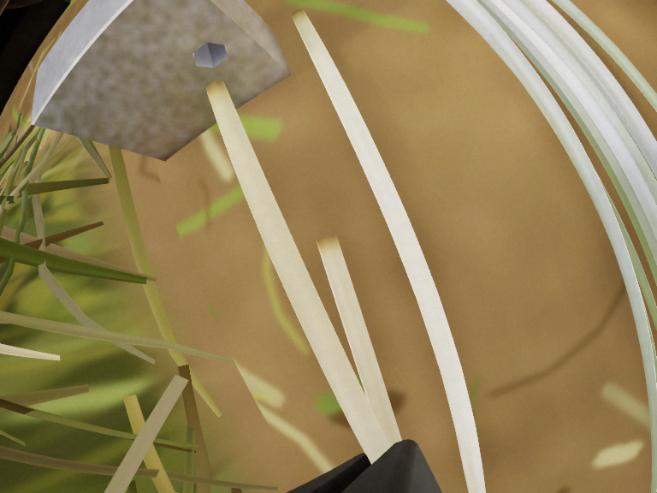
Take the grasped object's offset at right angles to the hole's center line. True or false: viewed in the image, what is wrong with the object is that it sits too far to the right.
False
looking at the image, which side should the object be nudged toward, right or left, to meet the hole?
right
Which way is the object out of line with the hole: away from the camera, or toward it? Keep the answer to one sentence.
It is out of line toward the camera.
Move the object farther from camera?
Yes
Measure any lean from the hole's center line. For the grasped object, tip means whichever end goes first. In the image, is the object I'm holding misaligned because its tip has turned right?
No
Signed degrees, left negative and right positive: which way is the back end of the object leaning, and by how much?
+5.8°
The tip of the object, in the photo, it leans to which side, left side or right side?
left
